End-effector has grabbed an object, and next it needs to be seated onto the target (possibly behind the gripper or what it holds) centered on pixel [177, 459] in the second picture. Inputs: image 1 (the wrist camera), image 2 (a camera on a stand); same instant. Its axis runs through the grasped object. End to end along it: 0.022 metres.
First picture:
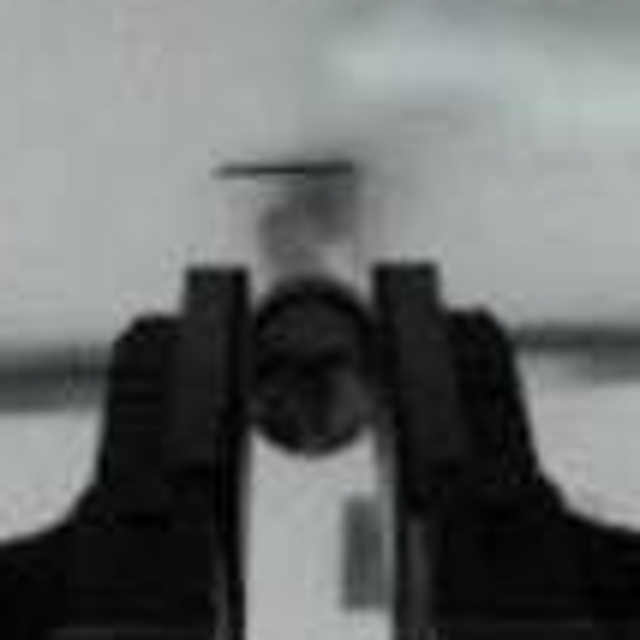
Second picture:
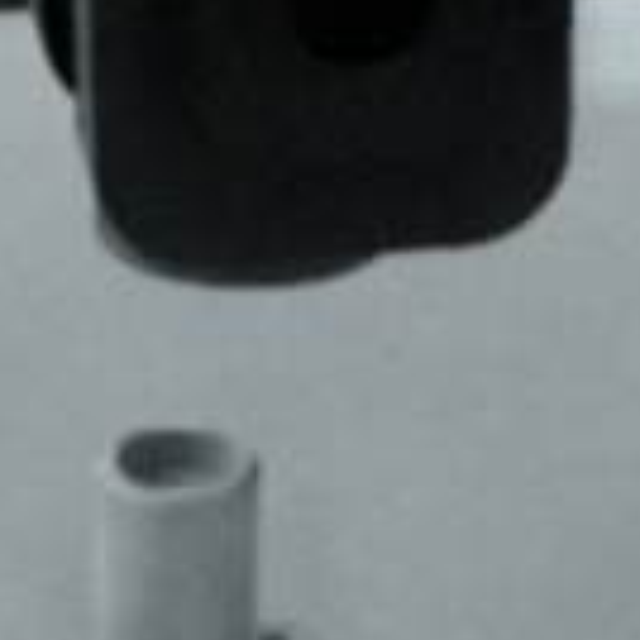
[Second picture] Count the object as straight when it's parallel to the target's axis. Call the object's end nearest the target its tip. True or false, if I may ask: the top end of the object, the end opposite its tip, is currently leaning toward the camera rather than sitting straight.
False

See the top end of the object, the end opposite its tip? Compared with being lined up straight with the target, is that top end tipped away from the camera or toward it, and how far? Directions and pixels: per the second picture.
Away from the camera, 4 degrees.

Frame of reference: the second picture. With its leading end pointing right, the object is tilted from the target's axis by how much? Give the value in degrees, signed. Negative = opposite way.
+1
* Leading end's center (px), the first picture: [310, 330]
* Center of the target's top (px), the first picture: [296, 297]
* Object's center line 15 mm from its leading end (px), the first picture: [312, 405]
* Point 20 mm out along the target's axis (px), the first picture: [310, 390]
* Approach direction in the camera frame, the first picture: [-0.08, -0.42, 0.91]
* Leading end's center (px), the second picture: [245, 235]
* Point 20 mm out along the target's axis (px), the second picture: [183, 93]
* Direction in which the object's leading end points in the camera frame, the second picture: [-0.01, 0.93, 0.37]
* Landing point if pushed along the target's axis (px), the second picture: [240, 461]
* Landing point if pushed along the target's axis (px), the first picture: [301, 273]
